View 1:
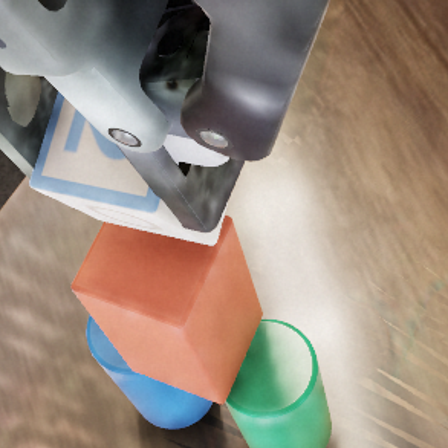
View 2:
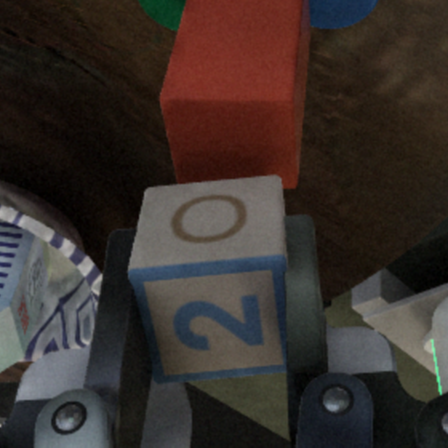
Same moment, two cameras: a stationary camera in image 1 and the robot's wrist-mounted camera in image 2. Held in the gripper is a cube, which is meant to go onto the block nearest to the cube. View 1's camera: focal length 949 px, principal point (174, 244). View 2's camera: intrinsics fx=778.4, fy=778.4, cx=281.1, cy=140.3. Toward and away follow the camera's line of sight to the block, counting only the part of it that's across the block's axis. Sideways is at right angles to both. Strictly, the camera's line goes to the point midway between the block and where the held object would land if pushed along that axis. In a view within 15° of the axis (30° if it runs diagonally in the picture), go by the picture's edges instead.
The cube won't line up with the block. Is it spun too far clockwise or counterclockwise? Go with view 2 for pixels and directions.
It's spun 3° too far counterclockwise.
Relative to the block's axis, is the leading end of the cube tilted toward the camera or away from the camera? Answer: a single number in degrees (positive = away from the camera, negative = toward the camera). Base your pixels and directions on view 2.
18
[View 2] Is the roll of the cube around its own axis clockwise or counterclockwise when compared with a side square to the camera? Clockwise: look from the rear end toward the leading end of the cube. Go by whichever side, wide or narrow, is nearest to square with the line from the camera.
Counterclockwise
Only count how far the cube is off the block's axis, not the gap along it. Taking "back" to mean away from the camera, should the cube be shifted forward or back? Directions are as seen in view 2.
forward
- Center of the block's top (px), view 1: (150, 251)
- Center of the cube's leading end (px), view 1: (175, 168)
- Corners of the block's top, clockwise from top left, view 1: (122, 181), (234, 215), (181, 328), (67, 287)
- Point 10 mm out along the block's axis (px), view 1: (140, 231)
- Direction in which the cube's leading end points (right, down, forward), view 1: [0.42, 0.21, 0.88]
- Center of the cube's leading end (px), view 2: (221, 234)
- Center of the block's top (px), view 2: (231, 147)
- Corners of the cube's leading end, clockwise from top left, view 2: (144, 185), (280, 172), (292, 279), (166, 291)
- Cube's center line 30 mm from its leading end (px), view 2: (216, 323)
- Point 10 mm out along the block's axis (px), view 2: (225, 179)
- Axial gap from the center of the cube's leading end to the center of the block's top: 13.0 mm
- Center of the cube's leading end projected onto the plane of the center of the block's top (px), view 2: (228, 191)
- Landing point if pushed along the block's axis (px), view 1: (186, 197)
